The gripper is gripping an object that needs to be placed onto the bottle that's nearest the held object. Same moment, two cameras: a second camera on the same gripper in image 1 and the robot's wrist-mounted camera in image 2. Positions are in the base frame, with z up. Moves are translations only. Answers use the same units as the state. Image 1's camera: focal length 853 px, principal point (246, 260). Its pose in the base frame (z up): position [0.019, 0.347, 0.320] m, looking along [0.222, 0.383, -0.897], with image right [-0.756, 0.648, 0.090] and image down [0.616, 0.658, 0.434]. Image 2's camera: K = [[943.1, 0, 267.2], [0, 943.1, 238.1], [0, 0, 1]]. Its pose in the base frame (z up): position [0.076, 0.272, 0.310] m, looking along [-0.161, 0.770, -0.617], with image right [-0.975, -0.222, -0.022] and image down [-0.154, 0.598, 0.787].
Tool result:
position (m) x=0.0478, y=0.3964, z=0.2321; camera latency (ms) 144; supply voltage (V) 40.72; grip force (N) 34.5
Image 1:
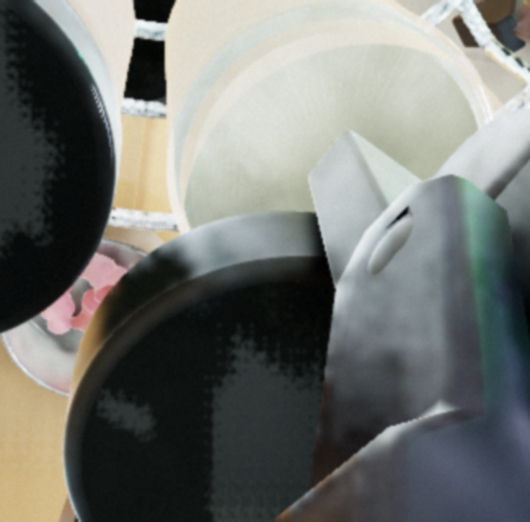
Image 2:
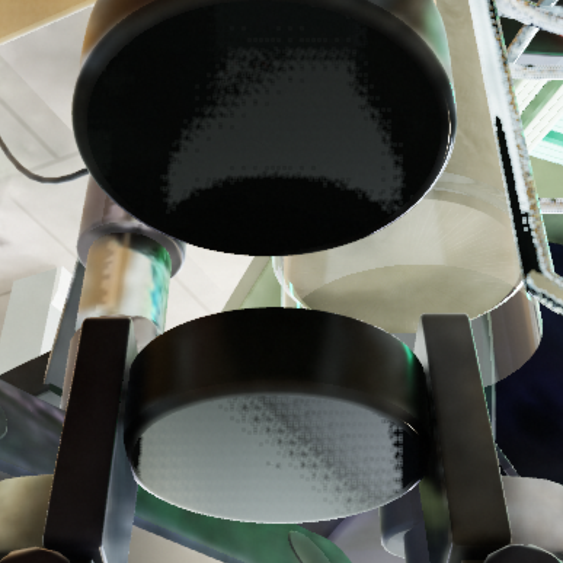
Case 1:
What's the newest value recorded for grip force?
34.5 N
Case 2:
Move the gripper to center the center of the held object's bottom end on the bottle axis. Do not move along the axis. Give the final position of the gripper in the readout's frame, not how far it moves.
x=0.0282, y=0.3898, z=0.2321
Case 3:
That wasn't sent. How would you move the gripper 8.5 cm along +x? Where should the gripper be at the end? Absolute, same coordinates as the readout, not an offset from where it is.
x=0.1328, y=0.3964, z=0.2321
